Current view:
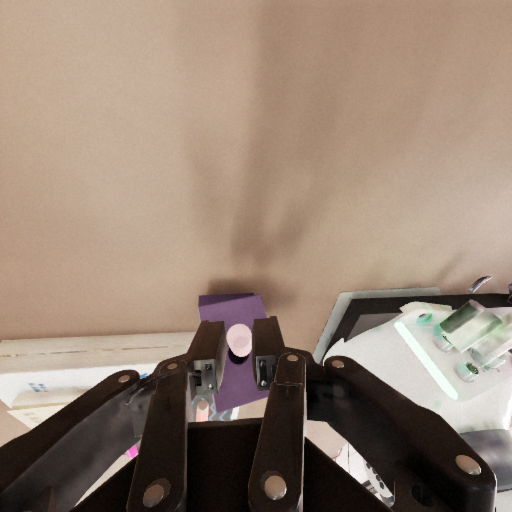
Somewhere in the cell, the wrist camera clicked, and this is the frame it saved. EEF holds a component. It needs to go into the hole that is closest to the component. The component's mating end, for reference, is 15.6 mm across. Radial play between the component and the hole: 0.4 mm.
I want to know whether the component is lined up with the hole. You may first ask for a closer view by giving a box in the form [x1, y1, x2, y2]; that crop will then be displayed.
[200, 290, 300, 390]
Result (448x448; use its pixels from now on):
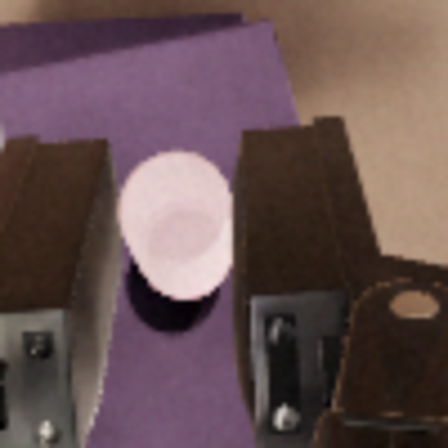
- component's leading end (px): (185, 248)
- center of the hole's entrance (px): (173, 283)
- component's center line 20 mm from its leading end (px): (179, 224)
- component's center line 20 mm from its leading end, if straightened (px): (207, 228)
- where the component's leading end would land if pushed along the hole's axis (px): (168, 264)
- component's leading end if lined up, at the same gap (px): (191, 268)

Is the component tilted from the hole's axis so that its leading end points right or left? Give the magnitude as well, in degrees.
12° right

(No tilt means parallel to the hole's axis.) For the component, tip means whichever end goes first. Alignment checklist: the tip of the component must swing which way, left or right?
left

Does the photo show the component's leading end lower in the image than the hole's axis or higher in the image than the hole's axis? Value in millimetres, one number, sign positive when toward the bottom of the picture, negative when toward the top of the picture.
-3

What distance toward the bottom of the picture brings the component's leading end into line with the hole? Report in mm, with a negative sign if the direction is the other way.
3

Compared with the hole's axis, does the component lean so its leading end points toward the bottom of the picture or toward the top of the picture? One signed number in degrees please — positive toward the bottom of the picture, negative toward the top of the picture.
2
